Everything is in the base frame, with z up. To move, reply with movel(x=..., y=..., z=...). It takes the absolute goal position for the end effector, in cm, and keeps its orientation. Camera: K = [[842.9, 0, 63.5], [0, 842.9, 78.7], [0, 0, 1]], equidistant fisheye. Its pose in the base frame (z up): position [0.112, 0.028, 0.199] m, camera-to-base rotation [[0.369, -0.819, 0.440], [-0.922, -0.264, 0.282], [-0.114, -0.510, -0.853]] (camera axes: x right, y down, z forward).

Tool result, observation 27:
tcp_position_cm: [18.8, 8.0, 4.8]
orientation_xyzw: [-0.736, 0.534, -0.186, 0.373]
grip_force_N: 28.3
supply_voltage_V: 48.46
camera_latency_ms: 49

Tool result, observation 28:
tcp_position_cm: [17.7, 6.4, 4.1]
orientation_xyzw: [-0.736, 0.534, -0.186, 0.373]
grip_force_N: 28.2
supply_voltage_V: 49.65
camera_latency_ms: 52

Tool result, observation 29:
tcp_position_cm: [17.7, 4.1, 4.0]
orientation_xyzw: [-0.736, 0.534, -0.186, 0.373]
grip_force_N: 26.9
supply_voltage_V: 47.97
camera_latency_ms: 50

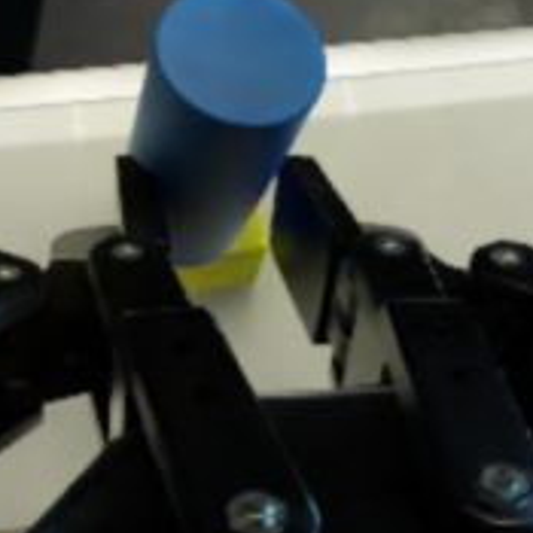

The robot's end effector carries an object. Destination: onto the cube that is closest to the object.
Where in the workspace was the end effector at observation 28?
[17.7, 6.4, 4.1]

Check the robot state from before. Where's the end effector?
[17.7, 4.1, 4.0]

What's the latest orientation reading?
[-0.736, 0.534, -0.186, 0.373]
